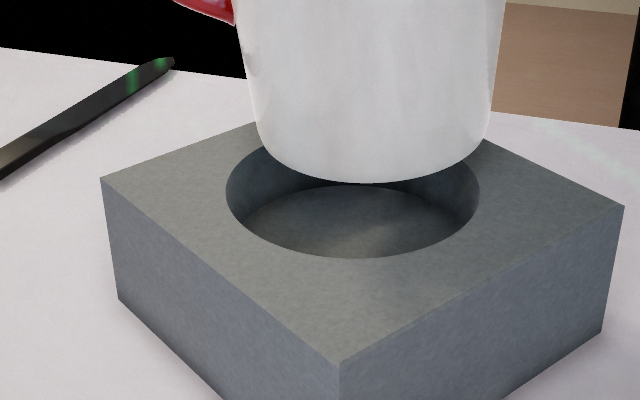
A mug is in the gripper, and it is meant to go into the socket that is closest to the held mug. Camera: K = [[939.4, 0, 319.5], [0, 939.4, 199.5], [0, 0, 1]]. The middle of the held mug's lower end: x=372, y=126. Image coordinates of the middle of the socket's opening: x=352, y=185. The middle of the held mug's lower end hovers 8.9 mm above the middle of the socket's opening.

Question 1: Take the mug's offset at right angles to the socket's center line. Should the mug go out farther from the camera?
No

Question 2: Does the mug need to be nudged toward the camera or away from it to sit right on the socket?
Toward it

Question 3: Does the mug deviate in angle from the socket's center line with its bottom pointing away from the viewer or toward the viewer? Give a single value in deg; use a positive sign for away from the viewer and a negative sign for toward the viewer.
0.9

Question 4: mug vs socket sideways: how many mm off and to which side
5.4 mm, right

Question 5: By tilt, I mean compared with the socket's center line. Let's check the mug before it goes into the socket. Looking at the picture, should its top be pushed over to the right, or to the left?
Right

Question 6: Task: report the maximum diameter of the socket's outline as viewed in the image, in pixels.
255

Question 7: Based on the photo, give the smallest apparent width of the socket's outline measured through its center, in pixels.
130

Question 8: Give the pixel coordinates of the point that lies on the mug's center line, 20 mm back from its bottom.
x=370, y=62

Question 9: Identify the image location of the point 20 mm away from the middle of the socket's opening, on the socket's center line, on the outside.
x=352, y=121

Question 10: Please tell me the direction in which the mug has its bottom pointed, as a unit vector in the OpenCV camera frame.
[0.06, 0.84, 0.53]

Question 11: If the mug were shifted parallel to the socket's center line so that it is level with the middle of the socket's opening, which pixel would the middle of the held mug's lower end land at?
x=371, y=152

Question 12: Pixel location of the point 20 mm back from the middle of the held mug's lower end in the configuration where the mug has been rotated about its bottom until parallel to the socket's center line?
x=373, y=62

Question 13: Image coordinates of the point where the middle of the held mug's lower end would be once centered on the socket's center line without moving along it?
x=352, y=157
